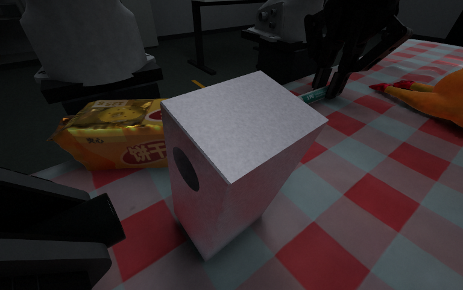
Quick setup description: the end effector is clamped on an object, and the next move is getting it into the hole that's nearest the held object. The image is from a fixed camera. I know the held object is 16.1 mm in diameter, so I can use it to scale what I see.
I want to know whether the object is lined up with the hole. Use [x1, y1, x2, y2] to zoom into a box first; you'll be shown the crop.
[30, 100, 220, 290]
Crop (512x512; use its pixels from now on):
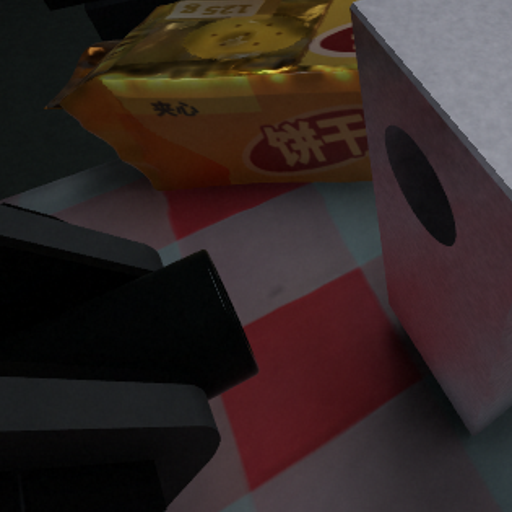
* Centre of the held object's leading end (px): (233, 309)
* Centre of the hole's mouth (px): (418, 186)
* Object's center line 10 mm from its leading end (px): (135, 357)
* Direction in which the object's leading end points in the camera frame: [0.77, -0.35, 0.53]
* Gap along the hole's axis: 26 mm
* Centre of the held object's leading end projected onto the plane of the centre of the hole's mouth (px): (424, 204)
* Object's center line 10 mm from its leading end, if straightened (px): (138, 361)

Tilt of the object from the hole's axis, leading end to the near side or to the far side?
Far side

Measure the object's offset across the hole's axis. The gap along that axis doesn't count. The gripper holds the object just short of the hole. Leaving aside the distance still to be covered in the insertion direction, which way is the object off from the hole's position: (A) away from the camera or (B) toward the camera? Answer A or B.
A

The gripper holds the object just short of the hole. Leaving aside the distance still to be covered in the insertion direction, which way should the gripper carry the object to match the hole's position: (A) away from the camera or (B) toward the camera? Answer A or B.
B

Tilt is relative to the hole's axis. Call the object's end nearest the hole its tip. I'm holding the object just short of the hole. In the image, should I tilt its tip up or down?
Up
